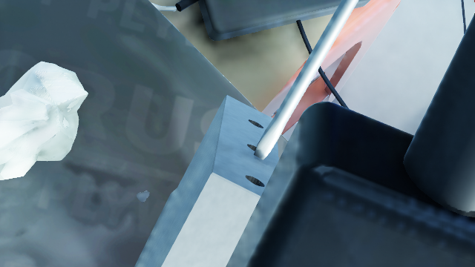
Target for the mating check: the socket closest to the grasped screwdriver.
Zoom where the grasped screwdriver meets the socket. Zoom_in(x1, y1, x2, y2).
zoom_in(150, 30, 320, 200)
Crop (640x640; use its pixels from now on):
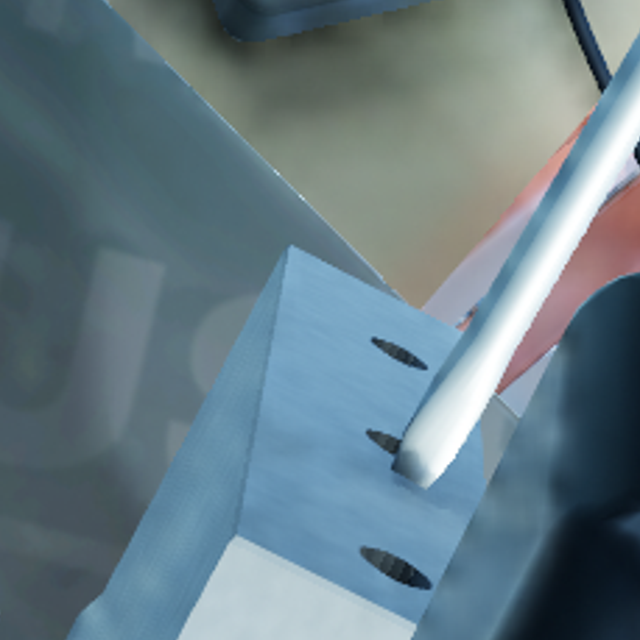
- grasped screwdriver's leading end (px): x=408, y=478
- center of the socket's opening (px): x=397, y=448
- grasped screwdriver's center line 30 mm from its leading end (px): x=597, y=155
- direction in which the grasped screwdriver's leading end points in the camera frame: [-0.48, 0.84, 0.24]
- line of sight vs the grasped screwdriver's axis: 75 degrees
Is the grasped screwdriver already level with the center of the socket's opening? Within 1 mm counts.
yes
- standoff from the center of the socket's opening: 1 mm
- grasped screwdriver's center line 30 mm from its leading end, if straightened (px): x=589, y=151
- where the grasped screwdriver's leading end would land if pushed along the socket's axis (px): x=404, y=485
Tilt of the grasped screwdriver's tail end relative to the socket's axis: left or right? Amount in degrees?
right, 1 degree
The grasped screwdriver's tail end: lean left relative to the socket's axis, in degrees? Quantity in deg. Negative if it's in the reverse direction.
-1
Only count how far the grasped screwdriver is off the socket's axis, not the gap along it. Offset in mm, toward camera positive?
9 mm
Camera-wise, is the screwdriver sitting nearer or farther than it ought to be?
nearer
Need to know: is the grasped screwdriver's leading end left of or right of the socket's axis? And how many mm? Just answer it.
right, 2 mm
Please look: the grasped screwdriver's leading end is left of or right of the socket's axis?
right
